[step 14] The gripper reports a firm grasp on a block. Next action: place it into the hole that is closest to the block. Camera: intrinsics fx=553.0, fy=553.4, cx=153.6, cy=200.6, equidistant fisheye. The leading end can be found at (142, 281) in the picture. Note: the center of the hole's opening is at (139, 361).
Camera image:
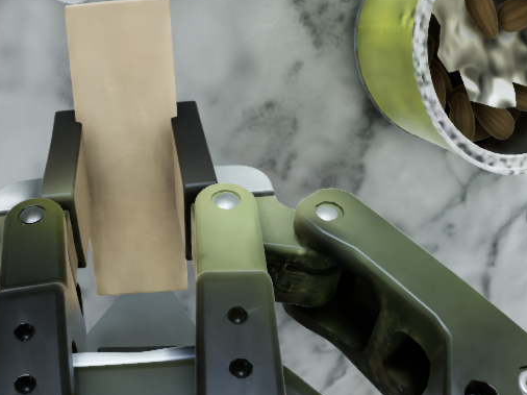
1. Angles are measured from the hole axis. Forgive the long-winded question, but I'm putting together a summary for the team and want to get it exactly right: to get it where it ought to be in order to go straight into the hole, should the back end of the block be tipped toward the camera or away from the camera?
Away
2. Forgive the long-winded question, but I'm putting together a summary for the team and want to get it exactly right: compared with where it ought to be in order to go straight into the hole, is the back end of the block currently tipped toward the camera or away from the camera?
Toward
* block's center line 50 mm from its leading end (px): (126, 103)
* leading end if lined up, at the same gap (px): (133, 281)
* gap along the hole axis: 27.0 mm
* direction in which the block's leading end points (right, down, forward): [0.07, 0.94, 0.33]
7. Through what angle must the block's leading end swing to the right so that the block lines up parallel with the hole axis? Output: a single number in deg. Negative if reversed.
-1
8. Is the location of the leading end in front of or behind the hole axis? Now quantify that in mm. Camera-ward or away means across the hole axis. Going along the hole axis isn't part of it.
in front, 0.3 mm
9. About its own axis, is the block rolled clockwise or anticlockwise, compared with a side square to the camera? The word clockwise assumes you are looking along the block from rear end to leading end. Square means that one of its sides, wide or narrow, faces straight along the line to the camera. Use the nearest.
clockwise
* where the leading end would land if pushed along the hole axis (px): (148, 361)
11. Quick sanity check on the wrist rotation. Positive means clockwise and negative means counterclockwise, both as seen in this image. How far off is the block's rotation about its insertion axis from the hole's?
-3°
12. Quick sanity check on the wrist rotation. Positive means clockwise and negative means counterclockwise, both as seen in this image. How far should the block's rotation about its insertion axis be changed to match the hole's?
3°
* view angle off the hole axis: 57 degrees
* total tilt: 3 degrees
